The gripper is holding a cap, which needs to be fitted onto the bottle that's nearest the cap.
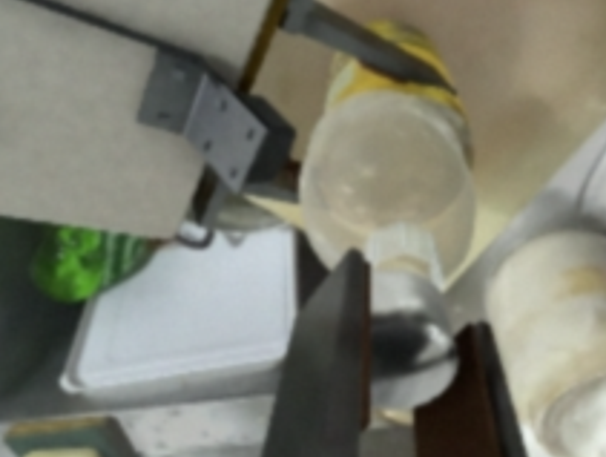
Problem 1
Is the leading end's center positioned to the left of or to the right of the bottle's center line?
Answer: Left
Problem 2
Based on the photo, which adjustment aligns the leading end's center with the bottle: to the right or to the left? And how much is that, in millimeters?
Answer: Right, 4.2 mm
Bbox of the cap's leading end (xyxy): [331, 269, 448, 359]
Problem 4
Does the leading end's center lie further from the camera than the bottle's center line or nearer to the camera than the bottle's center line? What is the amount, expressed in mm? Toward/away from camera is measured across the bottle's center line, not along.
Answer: Nearer, 5.2 mm
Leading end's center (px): (389, 317)
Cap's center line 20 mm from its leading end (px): (393, 372)
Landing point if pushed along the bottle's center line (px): (387, 271)
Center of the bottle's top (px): (402, 285)
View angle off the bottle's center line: 36.2 deg
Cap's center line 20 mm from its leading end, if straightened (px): (392, 372)
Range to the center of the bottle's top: 16.9 cm
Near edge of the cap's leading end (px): (385, 269)
